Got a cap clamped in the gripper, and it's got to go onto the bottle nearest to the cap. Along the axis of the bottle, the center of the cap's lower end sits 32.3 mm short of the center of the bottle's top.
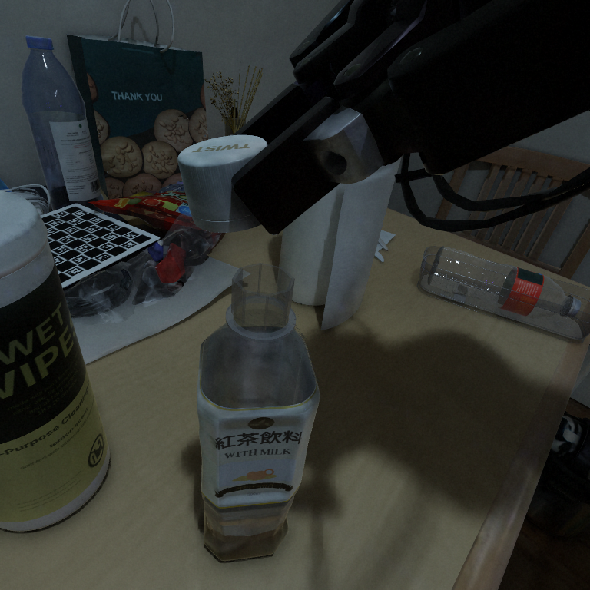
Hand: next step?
Tilt the cap's tail end 13° right and 3° farther from the camera, pivoting on its leading end. Move the cap 12 mm right and 7 mm farther from the camera. Then push it straight on.
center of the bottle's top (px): (264, 278)
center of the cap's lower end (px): (237, 210)
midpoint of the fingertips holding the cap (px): (240, 191)
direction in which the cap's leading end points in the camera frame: [0.11, 0.77, 0.62]
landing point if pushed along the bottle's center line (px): (235, 285)
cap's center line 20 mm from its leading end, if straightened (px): (238, 152)
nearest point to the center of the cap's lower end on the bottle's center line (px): (269, 206)
